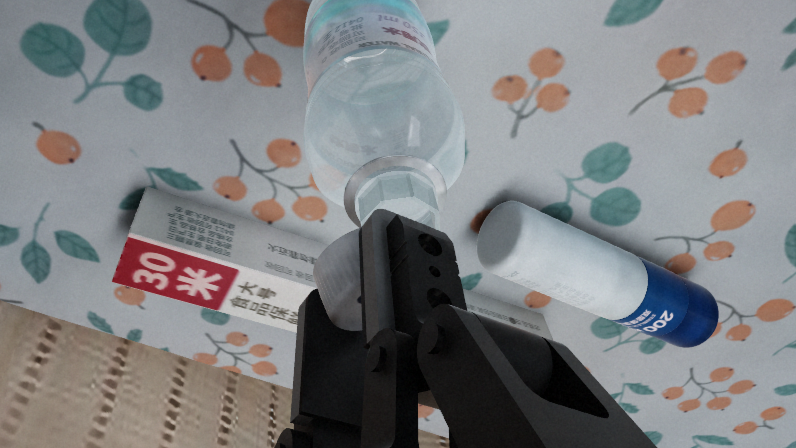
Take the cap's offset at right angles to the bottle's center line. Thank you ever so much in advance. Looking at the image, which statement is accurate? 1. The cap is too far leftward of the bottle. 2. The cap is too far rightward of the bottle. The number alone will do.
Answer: 1
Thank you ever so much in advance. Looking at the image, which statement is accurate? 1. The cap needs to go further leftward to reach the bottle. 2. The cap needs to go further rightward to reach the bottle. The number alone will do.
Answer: 2
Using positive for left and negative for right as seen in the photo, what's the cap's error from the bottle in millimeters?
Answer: +12 mm
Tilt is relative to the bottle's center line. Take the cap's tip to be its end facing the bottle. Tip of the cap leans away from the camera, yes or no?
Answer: No
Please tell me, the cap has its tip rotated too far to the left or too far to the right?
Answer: Too far to the left.
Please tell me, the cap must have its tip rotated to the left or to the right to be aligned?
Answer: To the right.
